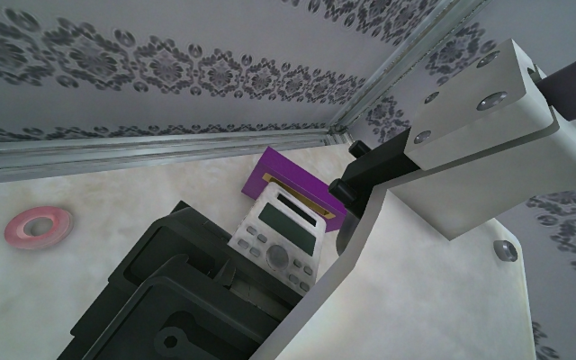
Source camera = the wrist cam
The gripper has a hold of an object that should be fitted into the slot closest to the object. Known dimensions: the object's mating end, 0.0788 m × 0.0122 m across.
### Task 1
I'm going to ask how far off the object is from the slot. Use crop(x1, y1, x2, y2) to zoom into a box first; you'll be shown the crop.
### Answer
crop(230, 160, 380, 310)
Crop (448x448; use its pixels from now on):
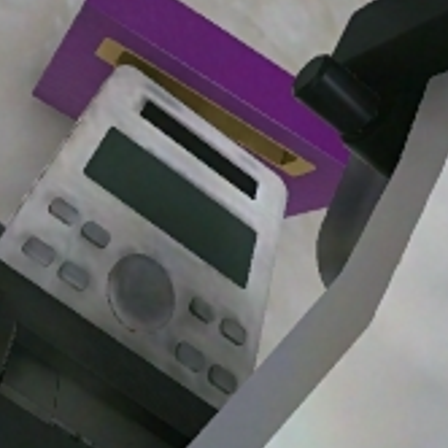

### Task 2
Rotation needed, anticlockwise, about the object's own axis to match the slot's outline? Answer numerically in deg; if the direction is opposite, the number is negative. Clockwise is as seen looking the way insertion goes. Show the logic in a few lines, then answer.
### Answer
Across its leading end, its midline runs from [121, 71] to [275, 186]
Matched to the slot, that would run from [121, 71] to [275, 186]
So it's rolled about 0°
=> 0

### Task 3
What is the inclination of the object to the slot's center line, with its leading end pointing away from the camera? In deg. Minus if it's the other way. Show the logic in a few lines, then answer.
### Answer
If it were straight, the object would be seen about 63° from end-on
It's seen about 42° from end-on
Its rear end leans 63 - 42 = 21° nearer to the camera, so its leading end points further from the camera
=> +21

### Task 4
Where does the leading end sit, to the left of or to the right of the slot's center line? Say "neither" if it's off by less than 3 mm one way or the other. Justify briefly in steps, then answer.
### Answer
Leading end at [199, 130], slot at [207, 111]
Gap along the axis ≈ 8.4 mm
Pushed straight in, it lands at [207, 112]
Its miss has a component of 0.3 px to the right
Scale that way ≈ 2.62 px/mm
Offset = 0.3 / 2.62 = 0.1 mm
=> neither

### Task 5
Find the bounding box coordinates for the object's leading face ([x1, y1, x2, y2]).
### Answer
[114, 61, 285, 193]

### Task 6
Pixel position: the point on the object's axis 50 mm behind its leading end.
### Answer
[157, 234]

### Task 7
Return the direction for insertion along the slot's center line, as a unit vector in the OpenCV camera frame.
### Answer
[0.37, -0.75, 0.55]

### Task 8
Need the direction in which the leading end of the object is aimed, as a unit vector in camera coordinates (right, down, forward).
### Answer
[0.30, -0.52, 0.80]
